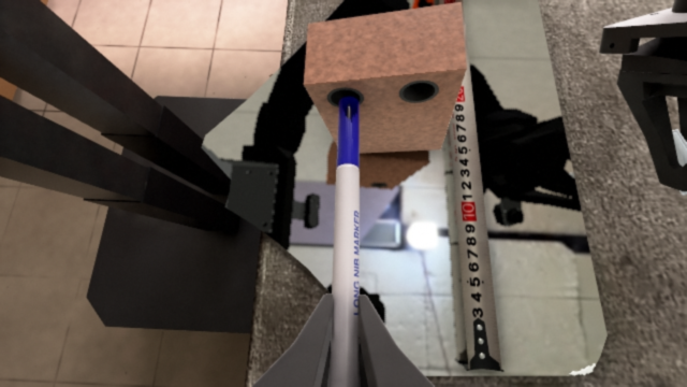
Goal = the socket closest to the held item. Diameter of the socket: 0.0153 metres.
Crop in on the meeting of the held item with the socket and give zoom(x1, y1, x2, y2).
zoom(290, 70, 400, 180)
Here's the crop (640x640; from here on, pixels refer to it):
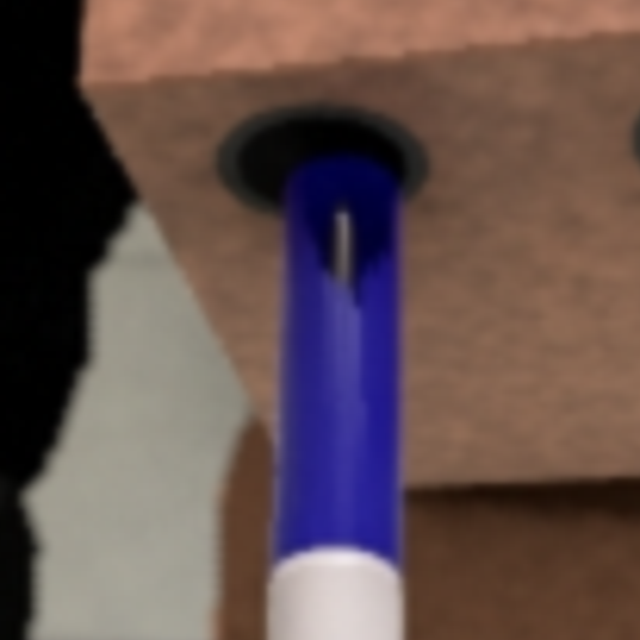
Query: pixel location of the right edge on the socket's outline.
(408, 170)
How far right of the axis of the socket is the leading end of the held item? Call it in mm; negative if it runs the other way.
1.9
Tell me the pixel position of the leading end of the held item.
(342, 194)
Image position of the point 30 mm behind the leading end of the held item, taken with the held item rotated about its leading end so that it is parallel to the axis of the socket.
(332, 519)
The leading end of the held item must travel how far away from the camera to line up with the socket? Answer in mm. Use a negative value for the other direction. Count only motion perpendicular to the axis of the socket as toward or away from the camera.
2.1
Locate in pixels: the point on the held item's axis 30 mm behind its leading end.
(337, 488)
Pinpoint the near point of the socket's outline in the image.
(322, 115)
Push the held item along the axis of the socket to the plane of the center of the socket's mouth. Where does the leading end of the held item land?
(343, 154)
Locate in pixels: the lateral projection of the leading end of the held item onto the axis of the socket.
(320, 207)
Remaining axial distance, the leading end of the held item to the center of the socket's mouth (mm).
3.9 mm
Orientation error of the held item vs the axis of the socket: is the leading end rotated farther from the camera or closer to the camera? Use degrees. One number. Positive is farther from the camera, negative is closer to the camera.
11
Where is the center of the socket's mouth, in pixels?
(321, 167)
